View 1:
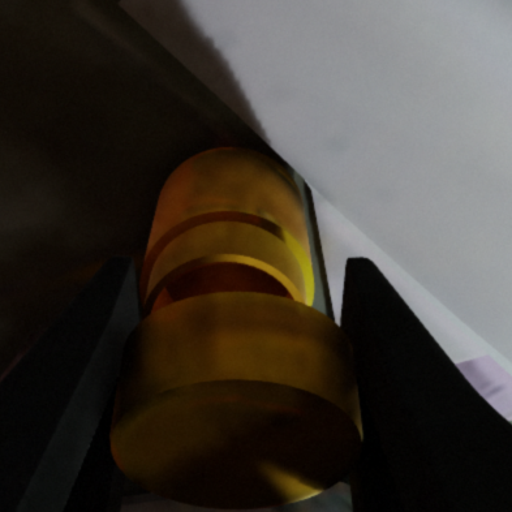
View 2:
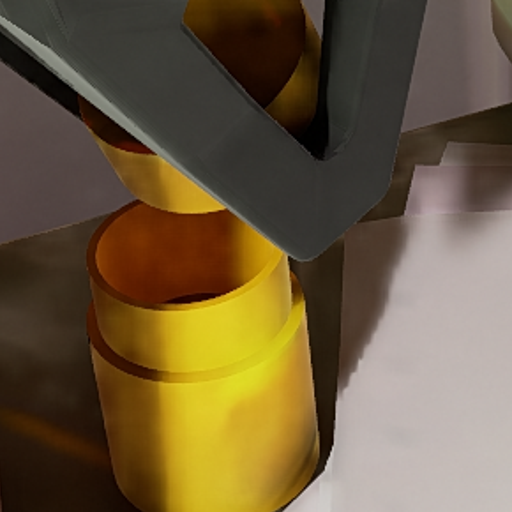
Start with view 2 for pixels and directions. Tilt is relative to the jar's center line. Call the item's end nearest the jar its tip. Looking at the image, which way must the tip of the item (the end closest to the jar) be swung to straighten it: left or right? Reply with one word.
left

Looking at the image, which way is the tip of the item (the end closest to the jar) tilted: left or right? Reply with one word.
right

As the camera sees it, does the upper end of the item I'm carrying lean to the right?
No

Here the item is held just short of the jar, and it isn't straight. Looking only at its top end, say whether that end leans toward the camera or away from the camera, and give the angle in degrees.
Toward the camera, 11.5°

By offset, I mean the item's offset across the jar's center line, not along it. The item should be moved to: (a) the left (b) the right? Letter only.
a

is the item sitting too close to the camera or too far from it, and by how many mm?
too far from the camera, 2 mm

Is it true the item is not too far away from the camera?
No

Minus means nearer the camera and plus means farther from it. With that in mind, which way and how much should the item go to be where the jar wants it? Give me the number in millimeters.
-2 mm
